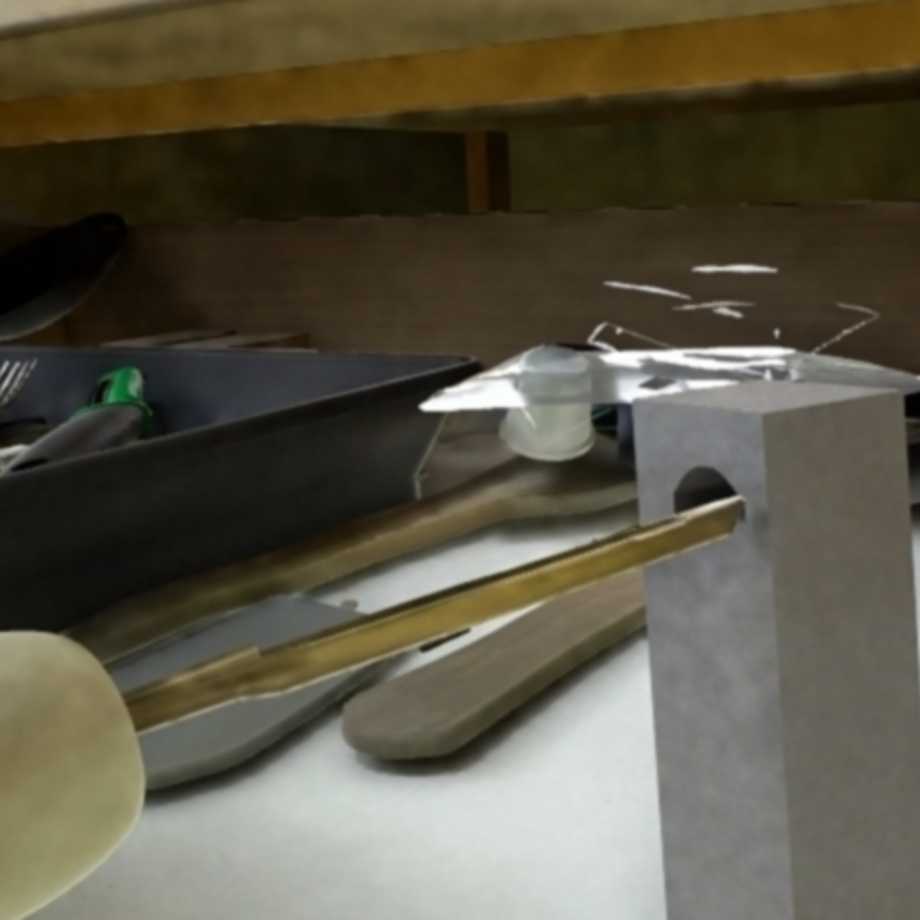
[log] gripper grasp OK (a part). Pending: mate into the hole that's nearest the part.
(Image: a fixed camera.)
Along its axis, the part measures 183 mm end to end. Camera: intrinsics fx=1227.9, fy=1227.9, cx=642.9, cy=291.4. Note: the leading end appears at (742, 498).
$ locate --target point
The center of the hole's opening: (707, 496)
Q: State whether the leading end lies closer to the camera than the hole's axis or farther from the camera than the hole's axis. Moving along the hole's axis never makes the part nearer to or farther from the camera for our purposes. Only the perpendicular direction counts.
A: closer
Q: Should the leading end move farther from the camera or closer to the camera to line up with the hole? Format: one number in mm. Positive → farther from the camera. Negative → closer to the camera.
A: +8
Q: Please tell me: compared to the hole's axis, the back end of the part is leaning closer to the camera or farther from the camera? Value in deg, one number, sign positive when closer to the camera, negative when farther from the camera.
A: +1
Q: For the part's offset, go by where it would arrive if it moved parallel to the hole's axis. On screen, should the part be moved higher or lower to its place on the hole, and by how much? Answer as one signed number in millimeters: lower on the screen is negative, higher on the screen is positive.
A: +1 mm
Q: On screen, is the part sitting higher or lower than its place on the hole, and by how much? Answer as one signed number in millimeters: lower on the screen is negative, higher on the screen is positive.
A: -1 mm
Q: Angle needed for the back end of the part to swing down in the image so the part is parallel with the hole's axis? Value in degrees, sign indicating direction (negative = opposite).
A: -7
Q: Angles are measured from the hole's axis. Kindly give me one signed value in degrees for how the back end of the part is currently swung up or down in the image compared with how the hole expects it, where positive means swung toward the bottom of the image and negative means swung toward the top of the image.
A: +7°
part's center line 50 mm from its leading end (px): (346, 657)
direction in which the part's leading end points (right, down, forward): [0.78, -0.19, 0.60]
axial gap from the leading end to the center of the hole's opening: 1 mm
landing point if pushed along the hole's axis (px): (749, 497)
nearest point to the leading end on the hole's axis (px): (700, 497)
